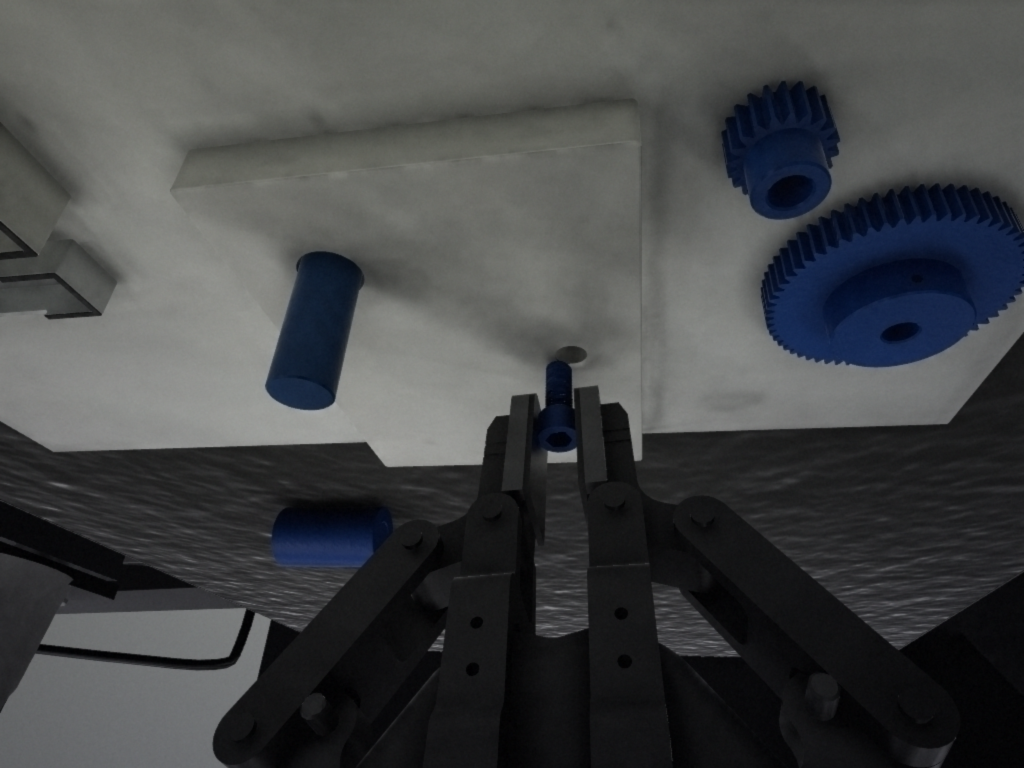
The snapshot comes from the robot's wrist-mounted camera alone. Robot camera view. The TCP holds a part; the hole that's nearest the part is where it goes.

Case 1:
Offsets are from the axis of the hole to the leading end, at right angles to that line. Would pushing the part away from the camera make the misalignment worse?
Yes
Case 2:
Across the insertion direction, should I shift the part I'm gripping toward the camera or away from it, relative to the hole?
I should shift it toward the camera.
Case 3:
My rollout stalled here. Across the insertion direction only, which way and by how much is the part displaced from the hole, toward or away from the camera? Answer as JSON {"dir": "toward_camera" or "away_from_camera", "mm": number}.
{"dir": "away_from_camera", "mm": 3.9}
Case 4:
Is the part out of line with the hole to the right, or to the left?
left
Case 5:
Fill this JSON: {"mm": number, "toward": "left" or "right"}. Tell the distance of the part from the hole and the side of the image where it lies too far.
{"mm": 3.7, "toward": "left"}
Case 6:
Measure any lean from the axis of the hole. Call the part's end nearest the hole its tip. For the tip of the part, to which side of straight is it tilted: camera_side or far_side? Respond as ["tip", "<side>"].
["tip", "far_side"]
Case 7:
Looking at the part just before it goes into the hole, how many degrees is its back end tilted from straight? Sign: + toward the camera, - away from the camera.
+10.7°
